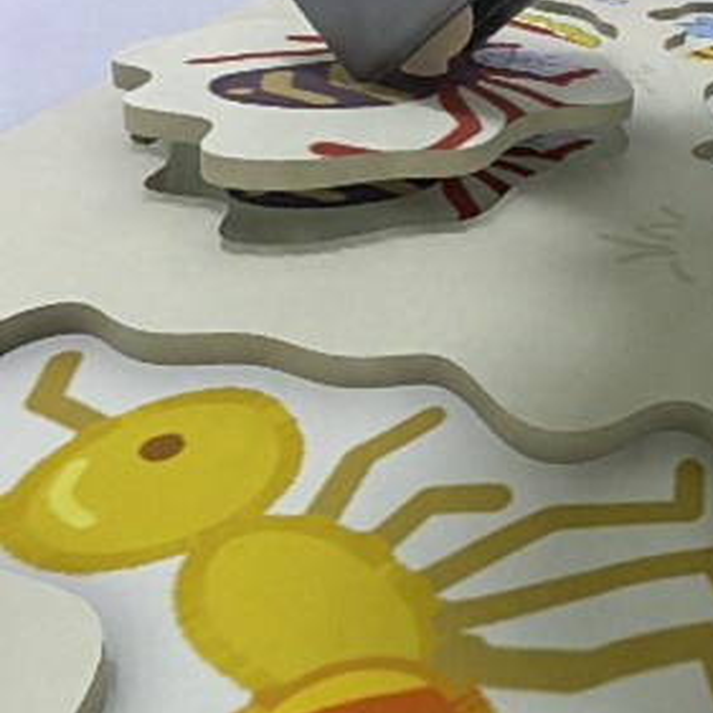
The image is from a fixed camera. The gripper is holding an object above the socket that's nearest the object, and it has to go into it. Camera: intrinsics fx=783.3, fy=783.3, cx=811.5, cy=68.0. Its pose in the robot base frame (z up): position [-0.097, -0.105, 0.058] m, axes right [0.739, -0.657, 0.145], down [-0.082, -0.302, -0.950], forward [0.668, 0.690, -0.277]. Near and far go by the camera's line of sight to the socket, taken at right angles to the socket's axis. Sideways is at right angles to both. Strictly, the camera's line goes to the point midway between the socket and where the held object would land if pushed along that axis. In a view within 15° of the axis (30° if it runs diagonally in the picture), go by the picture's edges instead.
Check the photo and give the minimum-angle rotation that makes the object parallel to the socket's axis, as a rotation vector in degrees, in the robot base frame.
[0, -2, 0]

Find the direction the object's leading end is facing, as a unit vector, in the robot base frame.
[-0.03, 0.01, -1.00]

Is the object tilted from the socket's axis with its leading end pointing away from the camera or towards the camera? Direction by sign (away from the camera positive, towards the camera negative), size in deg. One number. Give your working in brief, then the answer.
If it were straight, the object would be seen about 70° from end-on
It's seen about 70° from end-on
Its tail end leans 70 - 70 = 0°
Final answer: 0

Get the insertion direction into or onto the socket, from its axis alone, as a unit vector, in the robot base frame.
[0.00, 0.00, -1.00]

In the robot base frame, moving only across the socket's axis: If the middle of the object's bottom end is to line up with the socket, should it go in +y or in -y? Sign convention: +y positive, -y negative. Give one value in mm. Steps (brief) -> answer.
Move right ≈ 0.7 mm, along [0.96, -0.27, 0.00]
Move away from the camera ≈ 3.7 mm, along [0.27, 0.96, 0.00]
y: 0.7 × -0.27 + 3.7 × 0.96 = 3.4 mm
Final answer: 3.4

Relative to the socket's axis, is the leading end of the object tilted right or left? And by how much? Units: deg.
left, 2°

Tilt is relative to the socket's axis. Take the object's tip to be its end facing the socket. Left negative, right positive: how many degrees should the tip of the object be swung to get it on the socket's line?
2°

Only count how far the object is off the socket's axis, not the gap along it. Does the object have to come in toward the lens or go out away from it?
out

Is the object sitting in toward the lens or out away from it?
in

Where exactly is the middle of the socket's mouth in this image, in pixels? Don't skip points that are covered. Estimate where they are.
(410, 133)

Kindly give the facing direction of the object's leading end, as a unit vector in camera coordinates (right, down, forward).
[-0.17, 0.95, 0.26]

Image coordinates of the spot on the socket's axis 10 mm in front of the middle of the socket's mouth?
(410, 70)

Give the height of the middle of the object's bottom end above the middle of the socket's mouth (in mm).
7.7 mm

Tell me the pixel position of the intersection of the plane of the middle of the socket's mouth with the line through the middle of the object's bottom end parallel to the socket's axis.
(405, 142)
